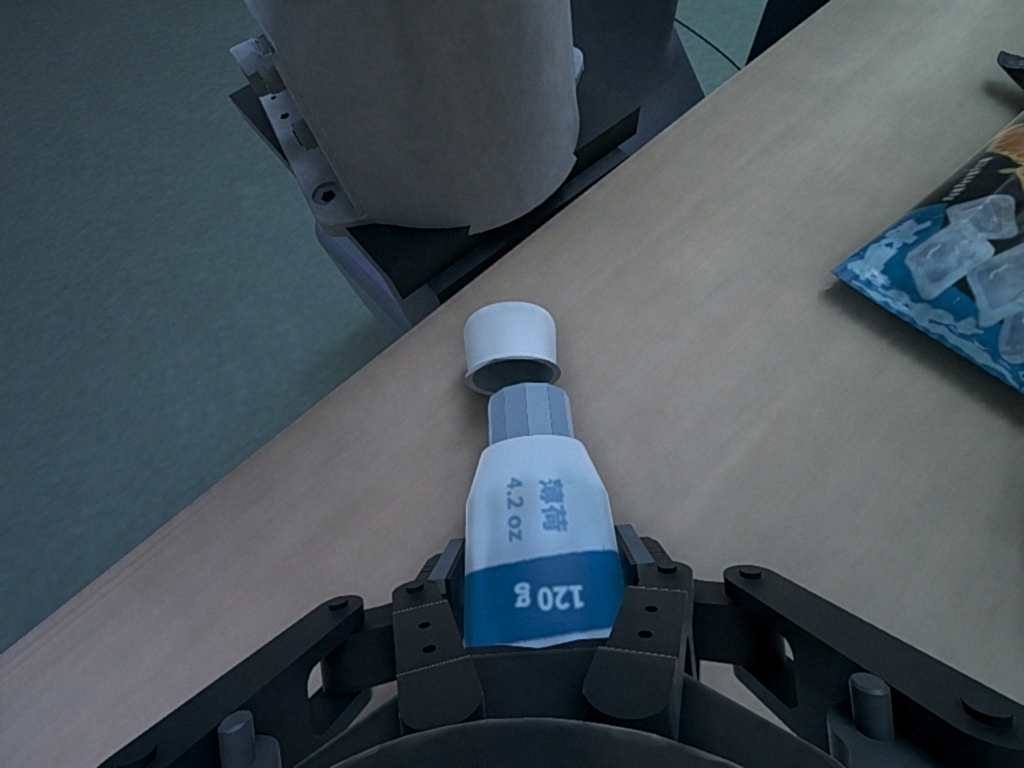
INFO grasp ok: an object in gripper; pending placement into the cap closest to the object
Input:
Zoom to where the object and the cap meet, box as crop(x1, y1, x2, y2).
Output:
crop(270, 278, 760, 768)
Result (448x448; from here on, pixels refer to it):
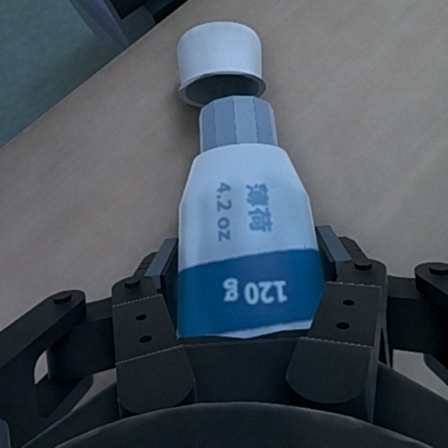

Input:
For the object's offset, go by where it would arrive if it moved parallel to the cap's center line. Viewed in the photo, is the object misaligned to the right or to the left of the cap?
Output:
Right

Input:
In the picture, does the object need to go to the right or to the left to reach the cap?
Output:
It needs to go to the left.

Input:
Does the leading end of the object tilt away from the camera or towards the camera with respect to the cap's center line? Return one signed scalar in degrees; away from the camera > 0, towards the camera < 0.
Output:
+6.3
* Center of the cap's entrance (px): (222, 91)
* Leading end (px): (236, 113)
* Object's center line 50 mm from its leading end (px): (246, 229)
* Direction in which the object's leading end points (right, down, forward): [-0.06, -0.86, 0.50]
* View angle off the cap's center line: 65.4°
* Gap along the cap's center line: 12 mm
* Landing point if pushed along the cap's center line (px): (234, 89)
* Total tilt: 6.3°
